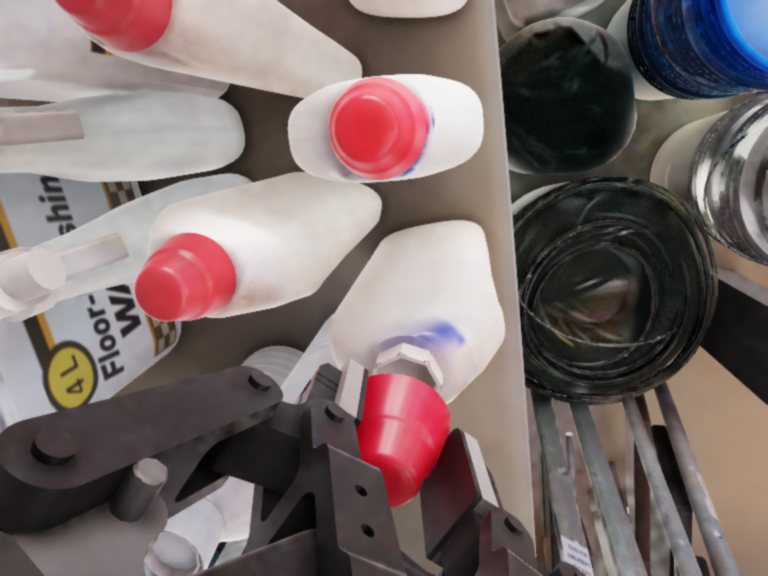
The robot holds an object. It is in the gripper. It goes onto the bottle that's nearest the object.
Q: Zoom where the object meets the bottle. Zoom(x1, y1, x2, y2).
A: zoom(290, 280, 510, 500)
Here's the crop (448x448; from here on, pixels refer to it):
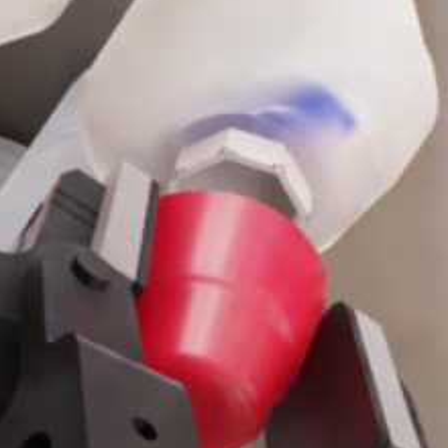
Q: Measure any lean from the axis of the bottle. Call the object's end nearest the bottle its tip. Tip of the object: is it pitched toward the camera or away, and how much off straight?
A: Toward, 11.2°
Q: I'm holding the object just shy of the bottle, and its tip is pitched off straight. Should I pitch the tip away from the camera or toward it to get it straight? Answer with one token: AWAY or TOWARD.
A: AWAY
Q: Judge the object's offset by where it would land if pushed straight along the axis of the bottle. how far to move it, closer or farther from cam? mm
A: farther, 7.5 mm
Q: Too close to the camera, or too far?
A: Too close.
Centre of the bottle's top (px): [232, 223]
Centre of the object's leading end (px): [215, 277]
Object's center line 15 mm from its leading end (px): [200, 347]
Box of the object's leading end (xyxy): [106, 186, 326, 361]
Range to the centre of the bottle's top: 20.7 cm
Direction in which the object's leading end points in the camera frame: [0.16, -0.46, 0.87]
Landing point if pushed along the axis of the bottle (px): [234, 186]
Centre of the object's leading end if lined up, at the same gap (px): [213, 320]
